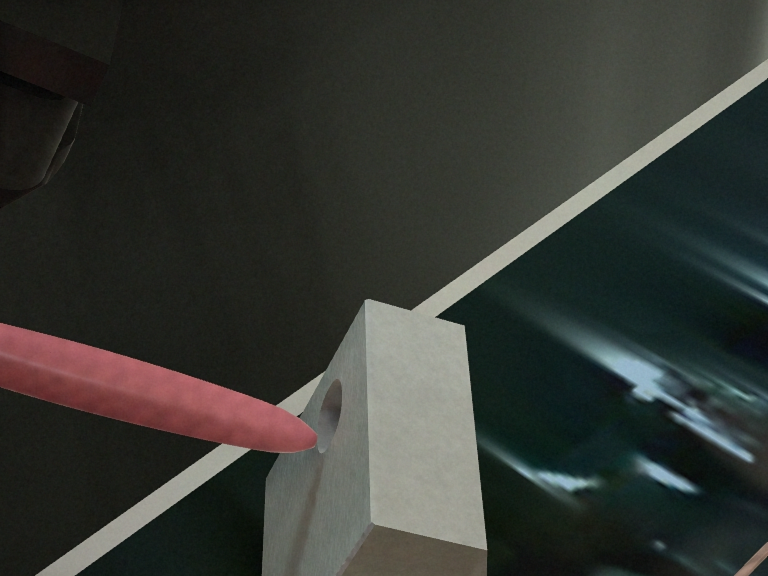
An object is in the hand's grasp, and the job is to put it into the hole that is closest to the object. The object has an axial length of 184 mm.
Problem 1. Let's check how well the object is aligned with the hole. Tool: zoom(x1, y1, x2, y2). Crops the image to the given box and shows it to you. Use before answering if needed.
zoom(150, 310, 390, 550)
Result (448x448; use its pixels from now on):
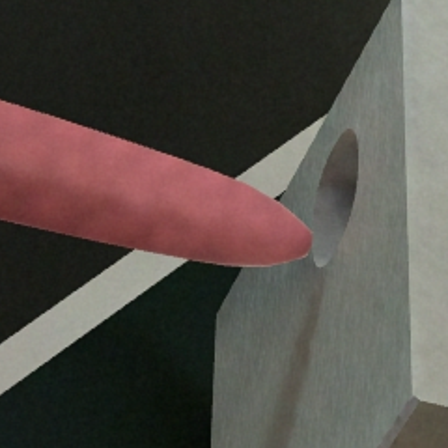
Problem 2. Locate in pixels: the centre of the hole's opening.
(334, 197)
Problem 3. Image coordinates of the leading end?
(308, 243)
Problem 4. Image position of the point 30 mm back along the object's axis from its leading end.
(19, 166)
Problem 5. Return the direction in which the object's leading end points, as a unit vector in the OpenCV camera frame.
[0.92, 0.28, 0.29]
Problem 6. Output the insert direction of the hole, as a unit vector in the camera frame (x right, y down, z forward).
[0.92, 0.26, 0.28]
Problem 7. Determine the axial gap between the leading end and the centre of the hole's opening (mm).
2.4 mm
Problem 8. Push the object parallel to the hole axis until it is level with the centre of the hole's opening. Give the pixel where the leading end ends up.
(330, 249)
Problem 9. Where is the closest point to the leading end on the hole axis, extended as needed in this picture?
(312, 192)
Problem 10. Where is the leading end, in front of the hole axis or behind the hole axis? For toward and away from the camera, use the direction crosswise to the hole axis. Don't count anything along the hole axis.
In front
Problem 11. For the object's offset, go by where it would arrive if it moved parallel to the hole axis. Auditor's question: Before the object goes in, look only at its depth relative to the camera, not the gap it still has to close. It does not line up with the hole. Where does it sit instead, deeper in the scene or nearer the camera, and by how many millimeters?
Nearer the camera, 3.2 mm
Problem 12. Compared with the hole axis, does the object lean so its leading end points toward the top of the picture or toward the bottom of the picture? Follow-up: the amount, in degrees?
Down, 1°
